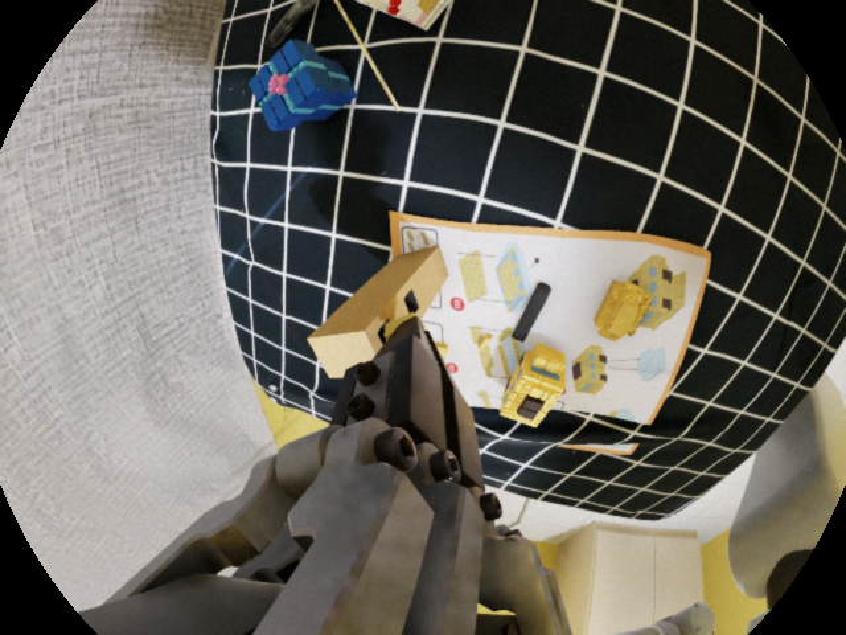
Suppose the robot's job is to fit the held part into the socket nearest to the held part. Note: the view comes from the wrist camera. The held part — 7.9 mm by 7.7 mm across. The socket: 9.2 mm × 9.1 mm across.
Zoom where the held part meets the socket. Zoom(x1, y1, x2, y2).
zoom(310, 270, 450, 410)
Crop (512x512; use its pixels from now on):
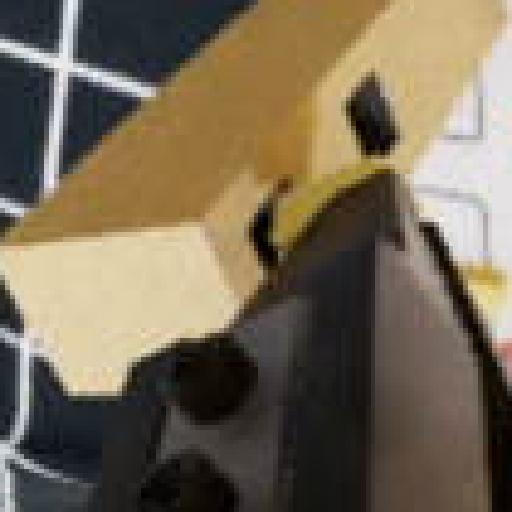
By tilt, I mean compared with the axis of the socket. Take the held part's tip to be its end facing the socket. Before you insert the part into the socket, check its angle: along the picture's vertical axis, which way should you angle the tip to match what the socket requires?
Up
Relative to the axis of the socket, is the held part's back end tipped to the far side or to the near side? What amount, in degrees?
3° to the far side
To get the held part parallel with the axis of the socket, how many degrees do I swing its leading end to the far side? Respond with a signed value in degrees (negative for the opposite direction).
3
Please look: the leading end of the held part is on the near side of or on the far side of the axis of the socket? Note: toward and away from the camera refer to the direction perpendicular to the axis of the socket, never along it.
Near side
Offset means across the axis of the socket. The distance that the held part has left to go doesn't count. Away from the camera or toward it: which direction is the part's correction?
Away from the camera.
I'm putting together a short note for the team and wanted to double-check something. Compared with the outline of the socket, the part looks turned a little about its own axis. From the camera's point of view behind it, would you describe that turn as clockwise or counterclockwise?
Counterclockwise
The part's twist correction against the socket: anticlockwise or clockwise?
The twist correction is clockwise.
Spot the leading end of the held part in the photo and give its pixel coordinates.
(296, 247)
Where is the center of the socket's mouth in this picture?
(284, 241)
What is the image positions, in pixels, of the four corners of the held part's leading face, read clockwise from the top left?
(278, 195), (322, 243), (315, 300), (268, 253)
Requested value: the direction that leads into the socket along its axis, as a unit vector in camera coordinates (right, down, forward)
[-0.89, 0.13, 0.44]
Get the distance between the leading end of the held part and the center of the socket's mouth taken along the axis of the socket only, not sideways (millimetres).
3
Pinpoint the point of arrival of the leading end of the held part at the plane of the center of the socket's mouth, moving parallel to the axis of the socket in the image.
(268, 251)
